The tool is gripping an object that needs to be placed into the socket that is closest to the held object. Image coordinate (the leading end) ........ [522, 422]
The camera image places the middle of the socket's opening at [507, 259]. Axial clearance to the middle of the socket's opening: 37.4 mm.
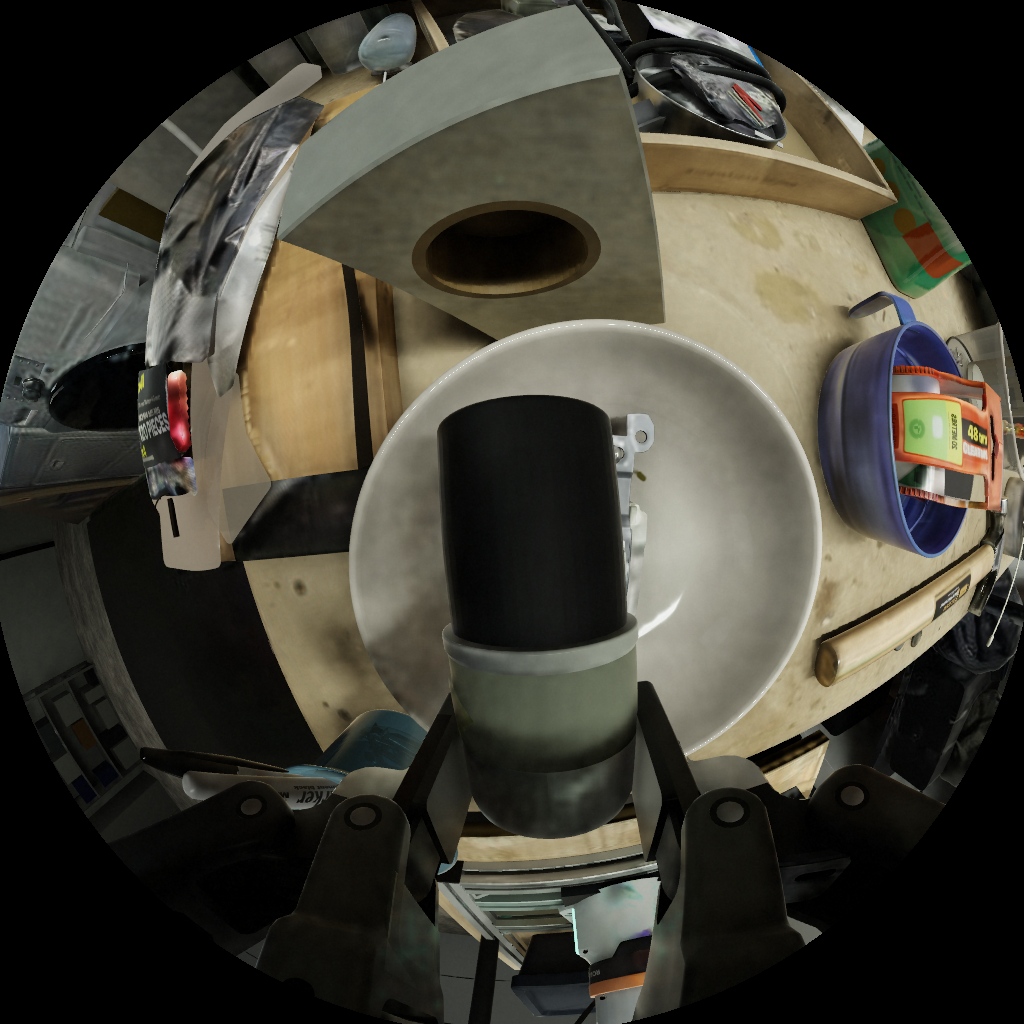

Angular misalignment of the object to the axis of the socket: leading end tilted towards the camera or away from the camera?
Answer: away

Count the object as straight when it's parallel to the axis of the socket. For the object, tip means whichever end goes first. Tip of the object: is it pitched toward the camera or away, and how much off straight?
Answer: Away, 10°

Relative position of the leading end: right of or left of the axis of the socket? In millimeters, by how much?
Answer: left, 0.2 mm

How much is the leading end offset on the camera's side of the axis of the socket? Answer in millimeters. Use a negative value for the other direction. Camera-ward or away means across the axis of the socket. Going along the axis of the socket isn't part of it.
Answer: 0.2

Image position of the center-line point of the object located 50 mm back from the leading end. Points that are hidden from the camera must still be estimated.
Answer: [542, 672]

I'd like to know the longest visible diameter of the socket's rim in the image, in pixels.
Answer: 164 px

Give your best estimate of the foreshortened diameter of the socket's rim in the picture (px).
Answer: 83 px

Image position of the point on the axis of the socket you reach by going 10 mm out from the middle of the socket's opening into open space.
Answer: [511, 297]

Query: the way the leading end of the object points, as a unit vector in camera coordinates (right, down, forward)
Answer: [-0.08, -1.00, 0.04]

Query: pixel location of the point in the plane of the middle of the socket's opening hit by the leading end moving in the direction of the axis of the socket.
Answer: [506, 258]
